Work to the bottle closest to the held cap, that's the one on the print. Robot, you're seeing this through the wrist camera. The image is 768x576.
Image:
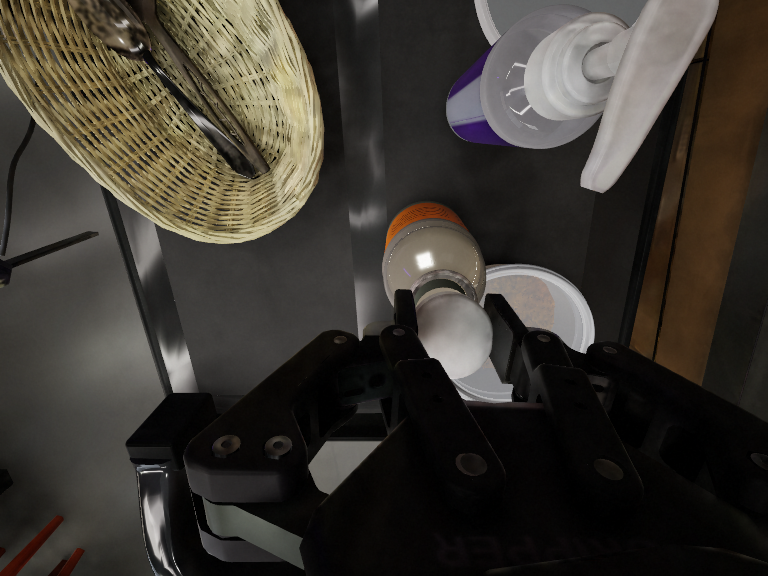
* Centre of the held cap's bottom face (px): [448, 332]
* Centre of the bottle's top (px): [442, 307]
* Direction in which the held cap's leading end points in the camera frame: [0.03, -0.10, 0.99]
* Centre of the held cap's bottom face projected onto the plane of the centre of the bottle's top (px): [442, 308]
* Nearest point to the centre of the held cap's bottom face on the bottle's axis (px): [448, 331]
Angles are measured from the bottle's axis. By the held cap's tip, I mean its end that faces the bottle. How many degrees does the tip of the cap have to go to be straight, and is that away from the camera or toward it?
15.3°, toward the camera
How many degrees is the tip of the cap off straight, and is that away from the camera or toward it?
15.3°, away from the camera
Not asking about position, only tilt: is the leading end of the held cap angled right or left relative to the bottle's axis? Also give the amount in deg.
4.8 degrees left
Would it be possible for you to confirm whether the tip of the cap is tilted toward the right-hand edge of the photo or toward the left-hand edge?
It is tilted toward the left-hand edge.
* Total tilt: 16.1 degrees
